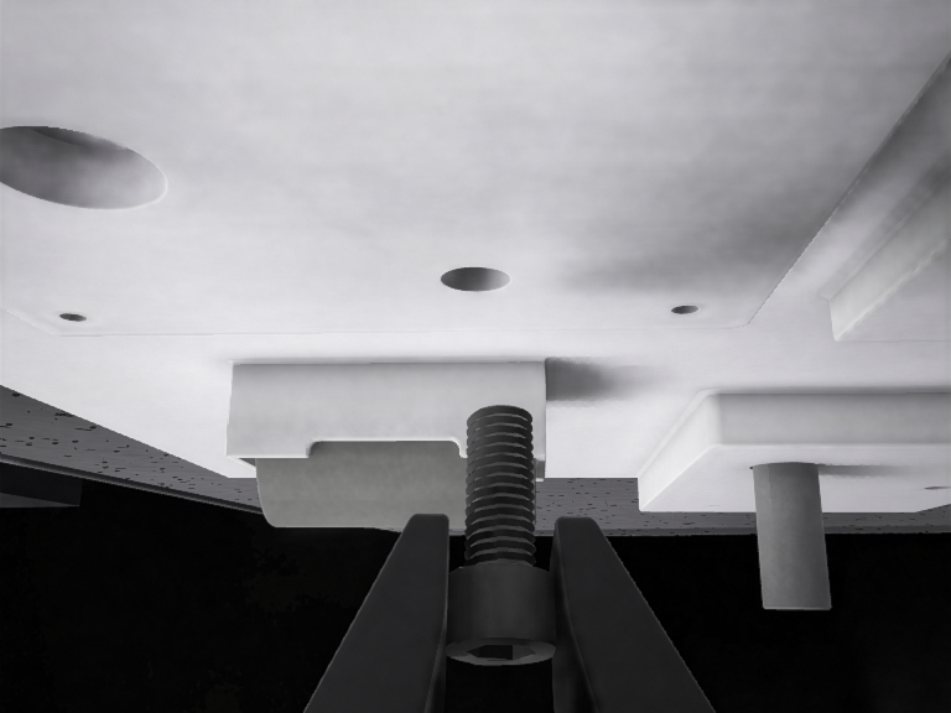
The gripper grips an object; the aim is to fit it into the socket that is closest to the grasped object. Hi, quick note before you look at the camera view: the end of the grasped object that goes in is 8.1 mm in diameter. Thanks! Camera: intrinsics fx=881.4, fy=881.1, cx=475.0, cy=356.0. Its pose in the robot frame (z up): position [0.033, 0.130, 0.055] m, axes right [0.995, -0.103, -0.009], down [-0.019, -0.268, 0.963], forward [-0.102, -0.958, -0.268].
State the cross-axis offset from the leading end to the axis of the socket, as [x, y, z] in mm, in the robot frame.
[-3.1, 0.0, 0.0]
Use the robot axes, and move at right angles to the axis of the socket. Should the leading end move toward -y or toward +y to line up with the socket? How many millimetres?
0.0 mm
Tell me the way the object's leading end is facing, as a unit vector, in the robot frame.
[-0.03, -0.27, -0.96]
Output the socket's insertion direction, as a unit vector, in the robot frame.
[0.00, 0.00, -1.00]
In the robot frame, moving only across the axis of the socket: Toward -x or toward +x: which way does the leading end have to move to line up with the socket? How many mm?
-x, 3.1 mm
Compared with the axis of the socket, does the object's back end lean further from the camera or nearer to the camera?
nearer
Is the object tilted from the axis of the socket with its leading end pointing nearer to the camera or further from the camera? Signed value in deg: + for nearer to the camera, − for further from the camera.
-16
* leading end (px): (499, 419)
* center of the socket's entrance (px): (475, 280)
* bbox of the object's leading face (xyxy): [466, 403, 532, 433]
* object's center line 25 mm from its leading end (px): (500, 622)
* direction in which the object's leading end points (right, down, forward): [0.01, -0.86, 0.52]
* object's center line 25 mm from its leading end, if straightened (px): (499, 629)
